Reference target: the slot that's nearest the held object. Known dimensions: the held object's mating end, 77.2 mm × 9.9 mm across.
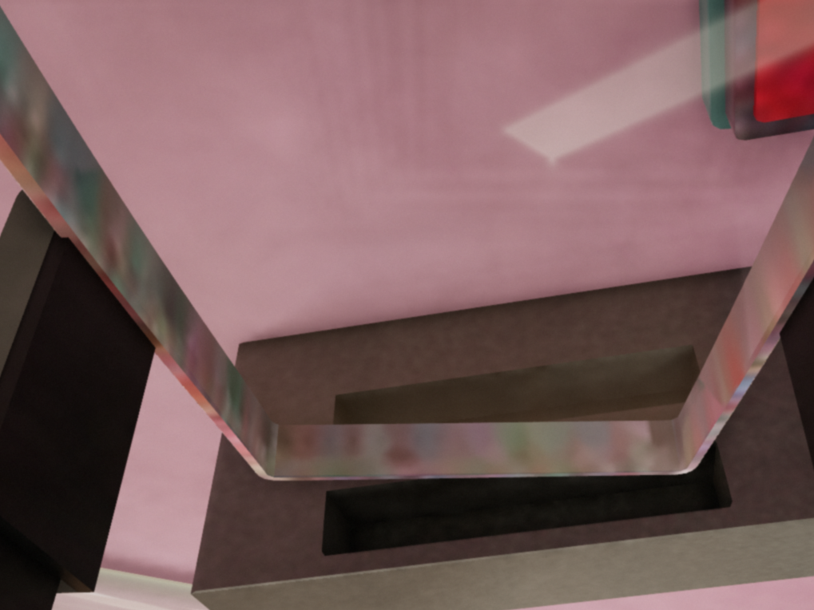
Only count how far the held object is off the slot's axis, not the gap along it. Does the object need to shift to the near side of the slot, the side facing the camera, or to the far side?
far
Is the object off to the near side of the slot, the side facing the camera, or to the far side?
near
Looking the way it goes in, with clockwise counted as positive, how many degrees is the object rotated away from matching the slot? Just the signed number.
+2
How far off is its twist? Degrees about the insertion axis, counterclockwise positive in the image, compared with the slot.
-2
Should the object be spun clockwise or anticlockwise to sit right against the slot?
anticlockwise
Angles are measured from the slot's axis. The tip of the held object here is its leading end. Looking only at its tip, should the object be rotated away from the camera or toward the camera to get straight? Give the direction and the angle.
Toward the camera, 14°
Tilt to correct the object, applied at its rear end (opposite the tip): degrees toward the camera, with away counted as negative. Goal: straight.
-14°
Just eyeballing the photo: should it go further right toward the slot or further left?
It should go further right.
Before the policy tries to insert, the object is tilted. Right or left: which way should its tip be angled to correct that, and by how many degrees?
Right, 8 degrees
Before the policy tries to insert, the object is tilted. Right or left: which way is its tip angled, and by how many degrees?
Left, 8 degrees
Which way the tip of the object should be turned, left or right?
It should be turned to the right.
